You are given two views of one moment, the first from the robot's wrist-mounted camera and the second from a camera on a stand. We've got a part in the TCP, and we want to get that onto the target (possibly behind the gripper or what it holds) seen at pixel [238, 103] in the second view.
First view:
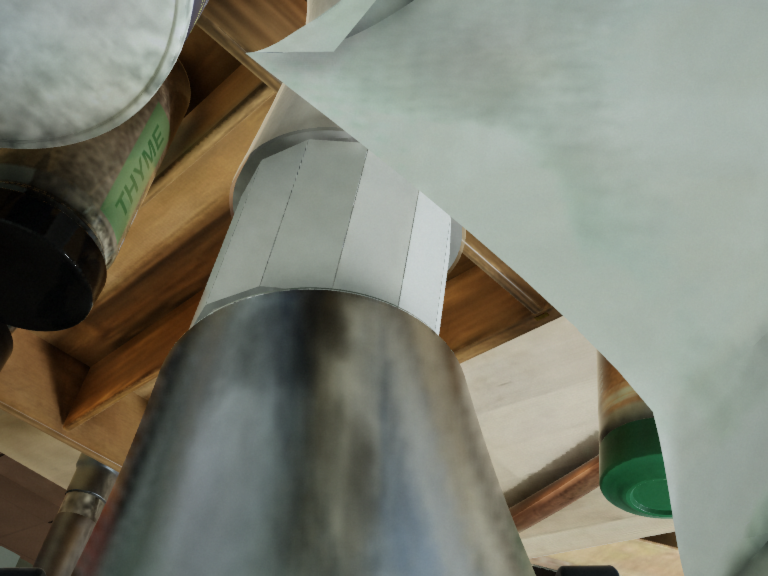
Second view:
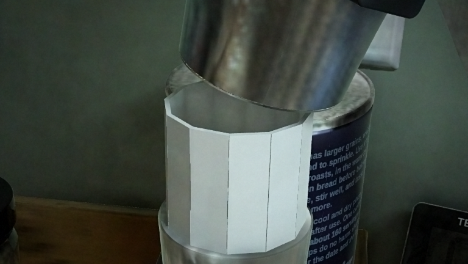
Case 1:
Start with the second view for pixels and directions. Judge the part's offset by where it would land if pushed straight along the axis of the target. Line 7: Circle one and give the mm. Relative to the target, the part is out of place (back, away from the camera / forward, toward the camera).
Back, away from the camera, 0.7 mm
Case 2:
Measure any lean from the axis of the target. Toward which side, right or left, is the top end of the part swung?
right
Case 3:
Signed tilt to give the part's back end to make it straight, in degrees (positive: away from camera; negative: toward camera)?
+3°
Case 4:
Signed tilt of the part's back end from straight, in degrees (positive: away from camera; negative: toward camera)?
-3°
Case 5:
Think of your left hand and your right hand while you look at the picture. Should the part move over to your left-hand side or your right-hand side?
It should move over to the left-hand side.
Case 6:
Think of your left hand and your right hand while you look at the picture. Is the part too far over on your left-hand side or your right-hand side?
It's too far over on the right-hand side.
